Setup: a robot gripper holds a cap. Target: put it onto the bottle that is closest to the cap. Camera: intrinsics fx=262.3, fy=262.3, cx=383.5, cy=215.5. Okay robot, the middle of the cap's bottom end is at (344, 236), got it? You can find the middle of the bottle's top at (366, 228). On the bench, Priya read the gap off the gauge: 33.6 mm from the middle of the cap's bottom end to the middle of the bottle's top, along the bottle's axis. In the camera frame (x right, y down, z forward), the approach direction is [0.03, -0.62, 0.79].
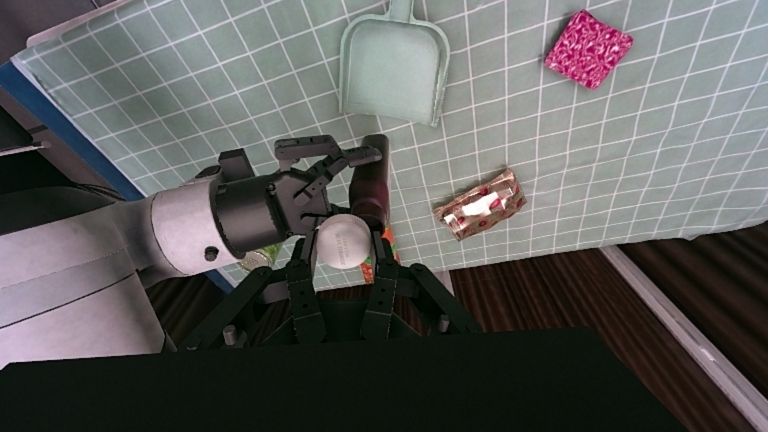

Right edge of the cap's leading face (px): (370, 239)
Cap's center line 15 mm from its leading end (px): (344, 247)
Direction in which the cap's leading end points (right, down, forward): [-0.12, -0.46, 0.88]
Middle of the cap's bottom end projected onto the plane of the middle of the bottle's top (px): (349, 211)
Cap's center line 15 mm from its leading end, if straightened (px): (341, 250)

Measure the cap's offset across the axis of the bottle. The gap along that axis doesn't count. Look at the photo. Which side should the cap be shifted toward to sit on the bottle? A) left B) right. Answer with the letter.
B

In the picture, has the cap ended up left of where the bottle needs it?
Yes

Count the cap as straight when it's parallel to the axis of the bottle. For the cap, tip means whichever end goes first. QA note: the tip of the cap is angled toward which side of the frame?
Left

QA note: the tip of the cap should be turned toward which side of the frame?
Right

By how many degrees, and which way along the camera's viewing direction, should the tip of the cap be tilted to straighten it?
12° toward the camera

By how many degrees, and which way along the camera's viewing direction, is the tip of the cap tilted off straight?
12° away from the camera

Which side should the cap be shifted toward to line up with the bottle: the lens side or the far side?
the far side

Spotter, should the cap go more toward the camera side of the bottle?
No
